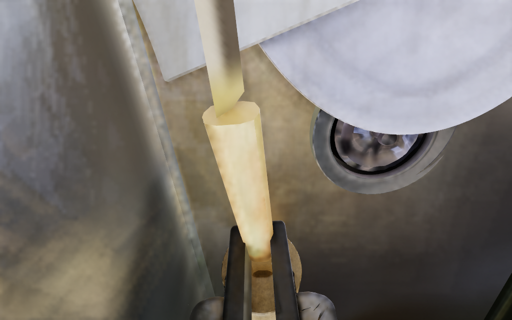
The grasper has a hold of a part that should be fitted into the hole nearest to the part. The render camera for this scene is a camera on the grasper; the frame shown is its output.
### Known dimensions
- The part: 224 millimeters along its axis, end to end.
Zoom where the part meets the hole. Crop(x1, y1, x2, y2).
crop(160, 150, 330, 320)
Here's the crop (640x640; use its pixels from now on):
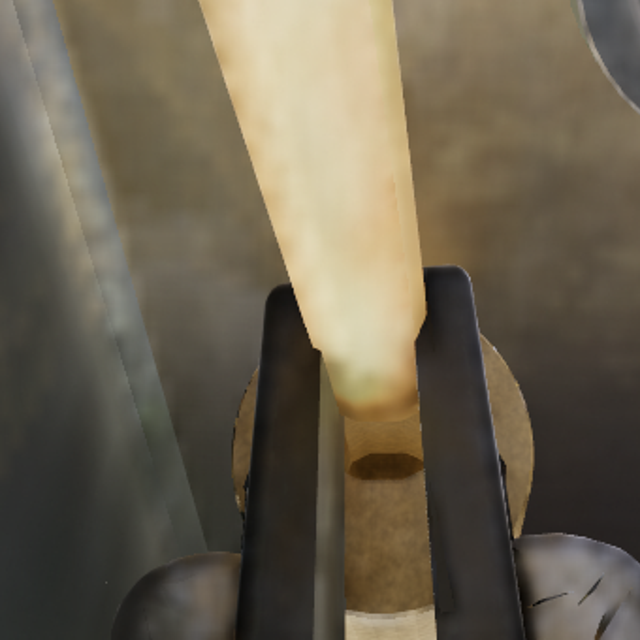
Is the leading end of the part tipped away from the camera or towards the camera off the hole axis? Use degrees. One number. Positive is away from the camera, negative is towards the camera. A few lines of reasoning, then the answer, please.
If it were straight, the part would be seen about 23° from end-on
It's seen about 24° from end-on
Its rear end leans 24 - 23 = 1° away from the camera, so its leading end points towards the camera
Answer: -1
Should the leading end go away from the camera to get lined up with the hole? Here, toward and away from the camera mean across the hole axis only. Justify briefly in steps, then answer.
Leading end at (379, 378), hole at (380, 434)
Gap along the axis ≈ 27.1 mm
Pushed straight in, it lands at (390, 457)
Its miss has a component of 25.0 px towards the camera
Scale that way ≈ 7.33 px/mm
Offset = 25.0 / 7.33 = 3.4 mm
Answer: Yes
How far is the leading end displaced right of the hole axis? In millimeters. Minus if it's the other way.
1.0
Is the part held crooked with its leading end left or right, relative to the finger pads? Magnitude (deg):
1 degree left
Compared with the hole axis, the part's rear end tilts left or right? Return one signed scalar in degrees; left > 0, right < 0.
1
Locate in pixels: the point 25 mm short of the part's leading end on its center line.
(361, 268)
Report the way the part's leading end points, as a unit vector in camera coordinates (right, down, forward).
[0.09, 0.73, 0.68]
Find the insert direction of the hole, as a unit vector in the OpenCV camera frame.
[0.08, 0.72, 0.69]
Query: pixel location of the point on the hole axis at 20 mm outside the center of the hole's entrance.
(371, 376)
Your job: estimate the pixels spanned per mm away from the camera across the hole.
7.2
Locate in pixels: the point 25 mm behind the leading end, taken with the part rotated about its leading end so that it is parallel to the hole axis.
(364, 271)
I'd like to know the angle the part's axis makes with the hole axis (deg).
1
